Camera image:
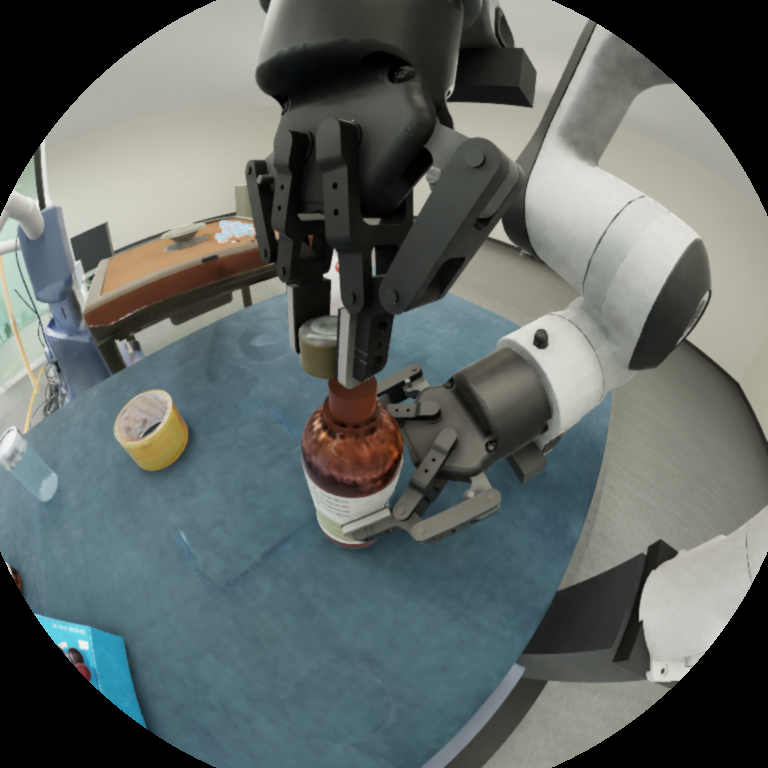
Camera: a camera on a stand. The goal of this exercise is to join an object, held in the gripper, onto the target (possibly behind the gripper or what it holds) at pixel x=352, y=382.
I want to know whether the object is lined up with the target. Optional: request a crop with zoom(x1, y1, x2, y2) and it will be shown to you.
zoom(260, 290, 430, 460)
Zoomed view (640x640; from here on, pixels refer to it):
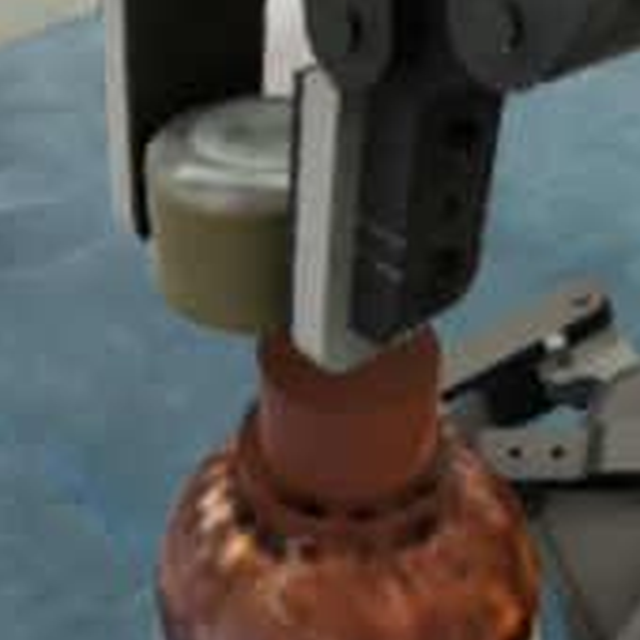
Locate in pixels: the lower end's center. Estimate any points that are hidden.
(267, 262)
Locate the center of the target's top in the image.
(349, 349)
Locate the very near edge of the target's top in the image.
(352, 415)
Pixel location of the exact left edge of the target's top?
(255, 350)
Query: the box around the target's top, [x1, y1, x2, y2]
[257, 291, 441, 415]
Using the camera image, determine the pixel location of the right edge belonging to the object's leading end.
(383, 260)
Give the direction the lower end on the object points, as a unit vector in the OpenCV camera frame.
[-0.07, 0.76, 0.65]
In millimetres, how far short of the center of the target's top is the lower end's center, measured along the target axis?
10.2 mm
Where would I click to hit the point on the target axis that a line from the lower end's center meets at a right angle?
(350, 289)
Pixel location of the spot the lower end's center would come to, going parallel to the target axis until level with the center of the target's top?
(269, 320)
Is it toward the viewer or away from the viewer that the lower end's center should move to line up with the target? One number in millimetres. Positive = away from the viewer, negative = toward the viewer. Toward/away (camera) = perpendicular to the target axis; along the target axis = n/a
-6.0
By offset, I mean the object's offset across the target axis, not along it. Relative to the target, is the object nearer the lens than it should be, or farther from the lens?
Farther
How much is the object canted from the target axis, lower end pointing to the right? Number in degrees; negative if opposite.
1
